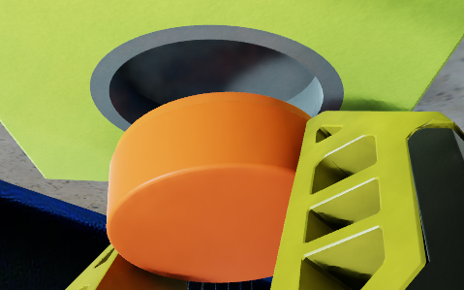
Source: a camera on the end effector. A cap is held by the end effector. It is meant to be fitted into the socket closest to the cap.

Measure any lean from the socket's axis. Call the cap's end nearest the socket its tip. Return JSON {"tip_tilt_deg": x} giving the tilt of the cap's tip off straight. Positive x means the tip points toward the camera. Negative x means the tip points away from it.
{"tip_tilt_deg": -13}
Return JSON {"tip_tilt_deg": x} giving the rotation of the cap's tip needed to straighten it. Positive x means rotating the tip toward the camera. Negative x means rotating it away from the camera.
{"tip_tilt_deg": 13}
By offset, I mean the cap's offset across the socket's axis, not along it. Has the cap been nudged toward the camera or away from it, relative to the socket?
Away from it
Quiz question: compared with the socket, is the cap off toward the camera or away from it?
Away from it
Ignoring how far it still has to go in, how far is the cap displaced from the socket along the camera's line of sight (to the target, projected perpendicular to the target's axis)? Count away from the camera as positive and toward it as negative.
+1.6 mm
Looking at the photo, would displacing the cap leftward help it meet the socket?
Yes
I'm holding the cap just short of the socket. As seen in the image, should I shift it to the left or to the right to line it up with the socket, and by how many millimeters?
To the left, 2.1 mm
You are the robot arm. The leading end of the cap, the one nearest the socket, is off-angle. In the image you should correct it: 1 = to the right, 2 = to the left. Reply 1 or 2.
1
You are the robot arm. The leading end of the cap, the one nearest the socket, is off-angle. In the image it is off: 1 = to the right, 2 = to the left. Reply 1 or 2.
2
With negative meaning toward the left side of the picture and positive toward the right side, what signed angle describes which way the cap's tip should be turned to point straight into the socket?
+5°
